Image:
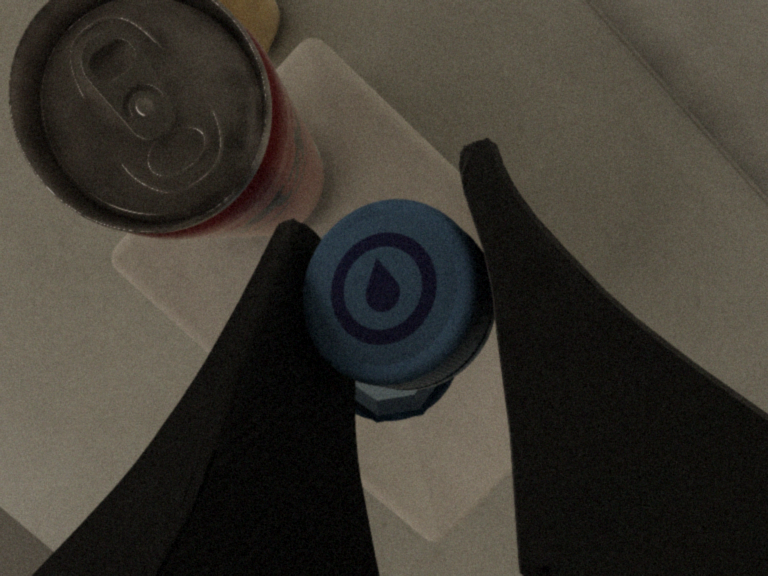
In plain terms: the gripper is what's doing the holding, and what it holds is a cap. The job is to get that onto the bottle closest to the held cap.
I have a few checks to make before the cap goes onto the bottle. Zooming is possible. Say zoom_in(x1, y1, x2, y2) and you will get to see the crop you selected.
zoom_in(170, 40, 610, 480)
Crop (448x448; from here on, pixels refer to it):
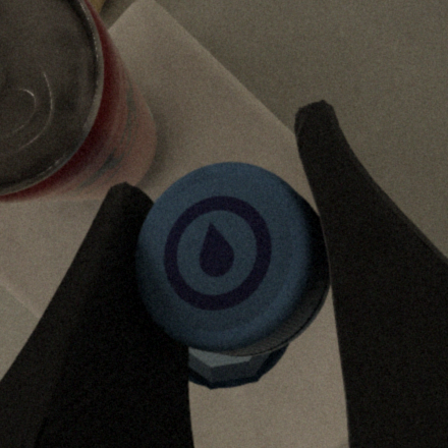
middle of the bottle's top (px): [224, 330]
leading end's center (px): [244, 266]
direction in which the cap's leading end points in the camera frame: [0.39, 0.20, 0.90]
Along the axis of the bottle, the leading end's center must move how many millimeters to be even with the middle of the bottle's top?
Unclear from nearly end-on: roughly 5 to 16 mm. A look from the side would help.
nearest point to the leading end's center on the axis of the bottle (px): [228, 346]
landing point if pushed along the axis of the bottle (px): [239, 258]
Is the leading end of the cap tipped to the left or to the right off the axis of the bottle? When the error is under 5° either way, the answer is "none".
right
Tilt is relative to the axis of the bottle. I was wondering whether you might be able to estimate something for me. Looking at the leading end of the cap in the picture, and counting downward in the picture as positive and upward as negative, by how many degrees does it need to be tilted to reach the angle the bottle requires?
-17°
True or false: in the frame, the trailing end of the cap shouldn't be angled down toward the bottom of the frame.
False
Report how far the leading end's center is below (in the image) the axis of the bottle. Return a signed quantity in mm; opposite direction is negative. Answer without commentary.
-14
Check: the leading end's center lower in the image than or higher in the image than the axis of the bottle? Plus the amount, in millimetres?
higher, 14 mm
